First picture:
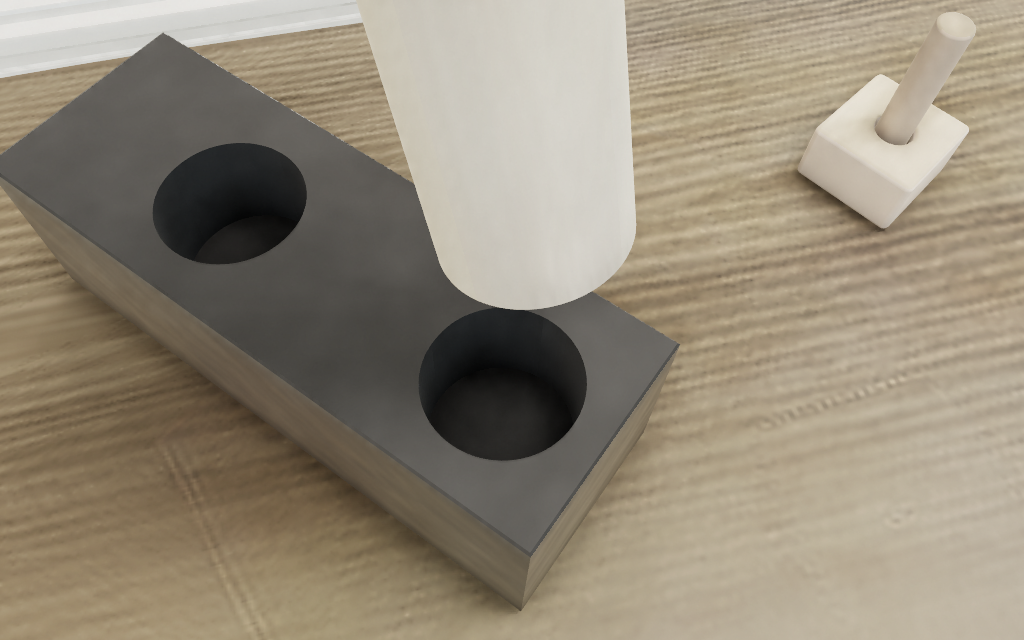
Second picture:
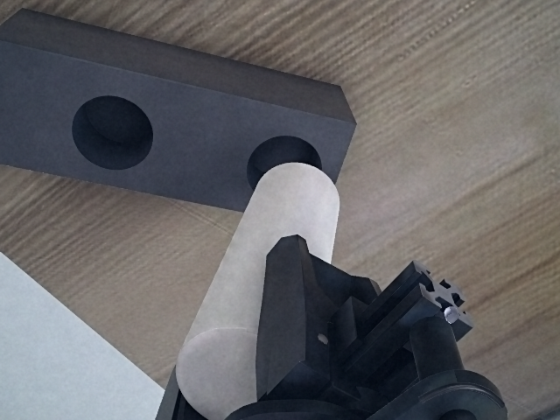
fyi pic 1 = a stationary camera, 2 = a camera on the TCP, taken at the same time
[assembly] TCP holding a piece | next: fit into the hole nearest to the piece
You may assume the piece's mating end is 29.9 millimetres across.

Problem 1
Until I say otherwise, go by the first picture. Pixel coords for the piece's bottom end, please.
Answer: (535, 231)
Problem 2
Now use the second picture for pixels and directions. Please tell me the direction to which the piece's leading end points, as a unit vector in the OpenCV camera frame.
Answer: [0.16, -0.45, 0.88]
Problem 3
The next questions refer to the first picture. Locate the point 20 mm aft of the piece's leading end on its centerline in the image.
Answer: (513, 124)
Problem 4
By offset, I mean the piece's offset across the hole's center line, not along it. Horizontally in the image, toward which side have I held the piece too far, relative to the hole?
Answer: The right.
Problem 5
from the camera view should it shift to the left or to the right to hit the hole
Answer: to the left
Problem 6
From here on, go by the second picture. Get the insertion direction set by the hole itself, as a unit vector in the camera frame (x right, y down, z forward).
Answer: [-0.06, -0.51, 0.86]
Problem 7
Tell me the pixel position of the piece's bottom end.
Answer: (296, 201)
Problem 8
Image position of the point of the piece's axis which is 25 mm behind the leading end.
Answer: (285, 237)
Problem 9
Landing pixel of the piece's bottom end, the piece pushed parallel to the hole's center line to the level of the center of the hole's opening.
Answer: (288, 154)
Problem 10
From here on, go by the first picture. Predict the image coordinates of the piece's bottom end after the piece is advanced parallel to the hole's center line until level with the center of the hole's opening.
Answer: (524, 350)
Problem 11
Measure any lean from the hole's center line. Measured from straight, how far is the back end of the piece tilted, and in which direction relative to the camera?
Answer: 7°, away from the camera
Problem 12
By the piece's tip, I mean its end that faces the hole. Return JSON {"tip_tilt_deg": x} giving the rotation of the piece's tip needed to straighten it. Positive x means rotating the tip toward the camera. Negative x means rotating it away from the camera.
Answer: {"tip_tilt_deg": -7}
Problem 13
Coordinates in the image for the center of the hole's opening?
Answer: (502, 380)
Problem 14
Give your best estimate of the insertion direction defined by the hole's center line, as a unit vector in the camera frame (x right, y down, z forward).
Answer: [-0.03, 0.50, 0.87]
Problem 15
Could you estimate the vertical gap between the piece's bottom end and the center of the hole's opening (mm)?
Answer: 37.5
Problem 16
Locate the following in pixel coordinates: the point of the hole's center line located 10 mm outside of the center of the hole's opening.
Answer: (504, 354)
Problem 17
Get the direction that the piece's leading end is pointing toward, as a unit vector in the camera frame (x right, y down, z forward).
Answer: [0.16, 0.60, 0.78]
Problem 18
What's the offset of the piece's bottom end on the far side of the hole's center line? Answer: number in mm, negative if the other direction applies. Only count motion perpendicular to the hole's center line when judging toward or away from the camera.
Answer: 6.5
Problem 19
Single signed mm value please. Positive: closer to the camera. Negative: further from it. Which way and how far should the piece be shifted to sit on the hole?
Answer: 6.5
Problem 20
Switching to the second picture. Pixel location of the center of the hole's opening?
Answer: (284, 170)
